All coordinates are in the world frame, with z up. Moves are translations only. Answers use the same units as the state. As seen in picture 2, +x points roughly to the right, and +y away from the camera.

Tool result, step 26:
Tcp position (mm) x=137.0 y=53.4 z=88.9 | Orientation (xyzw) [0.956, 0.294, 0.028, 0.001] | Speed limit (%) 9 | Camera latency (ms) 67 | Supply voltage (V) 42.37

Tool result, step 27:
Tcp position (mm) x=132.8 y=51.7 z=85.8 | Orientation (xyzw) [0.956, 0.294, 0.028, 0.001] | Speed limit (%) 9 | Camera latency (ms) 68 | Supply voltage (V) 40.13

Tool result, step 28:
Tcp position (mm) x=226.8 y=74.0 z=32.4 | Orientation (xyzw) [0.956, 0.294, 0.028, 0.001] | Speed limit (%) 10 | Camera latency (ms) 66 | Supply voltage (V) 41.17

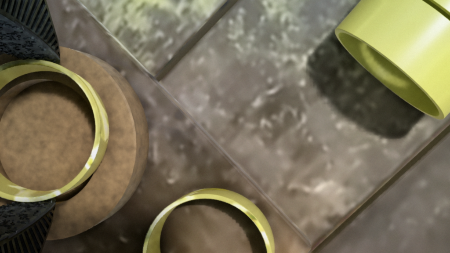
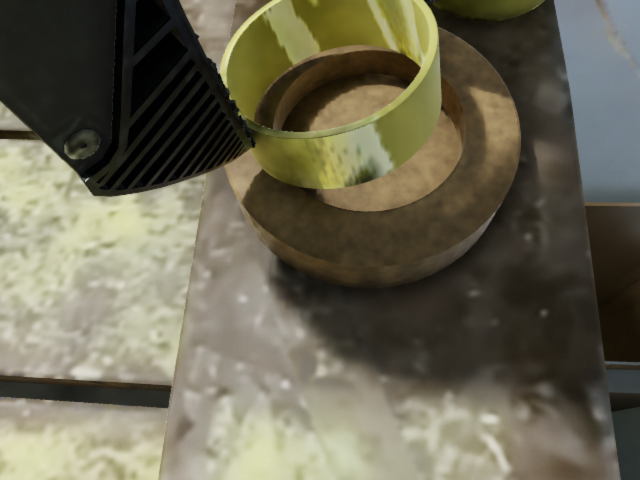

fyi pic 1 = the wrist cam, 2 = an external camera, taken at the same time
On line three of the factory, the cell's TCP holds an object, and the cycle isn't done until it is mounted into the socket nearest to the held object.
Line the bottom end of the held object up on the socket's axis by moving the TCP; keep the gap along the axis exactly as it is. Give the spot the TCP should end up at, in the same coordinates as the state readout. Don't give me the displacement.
x=234.2 y=72.8 z=32.4

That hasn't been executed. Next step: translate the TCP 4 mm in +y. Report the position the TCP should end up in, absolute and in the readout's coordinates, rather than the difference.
x=226.8 y=78.0 z=32.4

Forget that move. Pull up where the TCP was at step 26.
x=137.0 y=53.4 z=88.9
